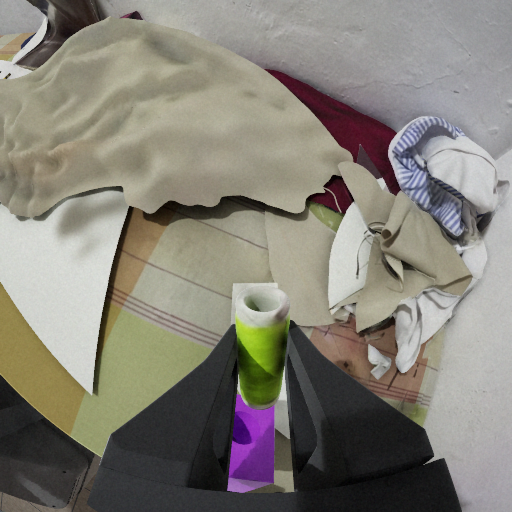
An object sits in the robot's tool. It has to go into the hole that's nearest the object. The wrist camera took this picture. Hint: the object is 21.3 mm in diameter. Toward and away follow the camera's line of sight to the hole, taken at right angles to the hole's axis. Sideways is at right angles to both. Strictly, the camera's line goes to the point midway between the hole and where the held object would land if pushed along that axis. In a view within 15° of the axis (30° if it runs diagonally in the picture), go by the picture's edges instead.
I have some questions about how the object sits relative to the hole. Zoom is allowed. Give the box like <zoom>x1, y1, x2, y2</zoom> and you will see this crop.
<zoom>190, 240, 420, 470</zoom>
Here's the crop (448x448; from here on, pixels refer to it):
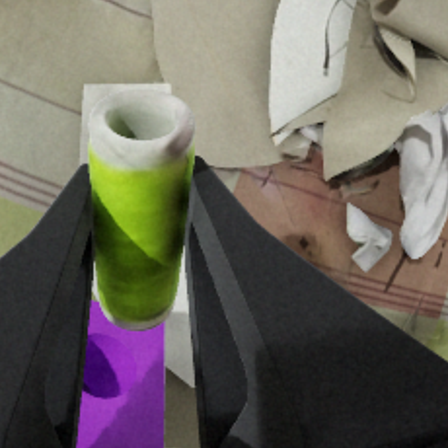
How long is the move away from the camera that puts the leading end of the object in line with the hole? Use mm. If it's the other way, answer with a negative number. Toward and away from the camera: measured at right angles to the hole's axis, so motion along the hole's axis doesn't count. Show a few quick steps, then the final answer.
Leading end at (136, 301), hole at (102, 365)
Gap along the axis ≈ 24.6 mm
Pushed straight in, it lands at (105, 335)
Its miss has a component of 24.5 px away from the camera
Scale that way ≈ 2.73 px/mm
Offset = 24.5 / 2.73 = 9.0 mm
So: -9.0
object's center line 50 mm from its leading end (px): (140, 174)
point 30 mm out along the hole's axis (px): (143, 326)
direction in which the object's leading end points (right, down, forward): [-0.01, 0.89, 0.45]
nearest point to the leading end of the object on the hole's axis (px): (134, 334)
